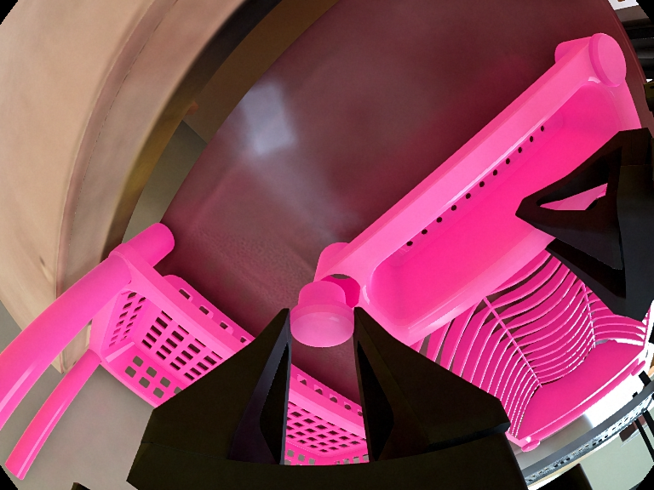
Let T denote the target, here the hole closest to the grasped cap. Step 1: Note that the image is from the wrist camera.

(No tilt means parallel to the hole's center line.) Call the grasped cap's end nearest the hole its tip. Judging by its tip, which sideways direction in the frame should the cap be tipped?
Right
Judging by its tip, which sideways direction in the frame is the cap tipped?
Left
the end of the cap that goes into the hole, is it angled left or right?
left
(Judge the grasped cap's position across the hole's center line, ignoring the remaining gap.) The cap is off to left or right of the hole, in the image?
Left
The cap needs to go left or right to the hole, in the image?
Right
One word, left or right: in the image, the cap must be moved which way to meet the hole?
right
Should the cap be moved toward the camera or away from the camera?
away from the camera
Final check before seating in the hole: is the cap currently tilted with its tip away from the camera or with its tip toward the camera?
It is tilted with its tip 10.5° toward the camera.
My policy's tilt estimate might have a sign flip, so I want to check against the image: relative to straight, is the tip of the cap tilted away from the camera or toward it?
The tip is tilted toward the camera.
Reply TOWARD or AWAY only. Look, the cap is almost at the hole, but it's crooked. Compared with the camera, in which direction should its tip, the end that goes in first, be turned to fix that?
AWAY
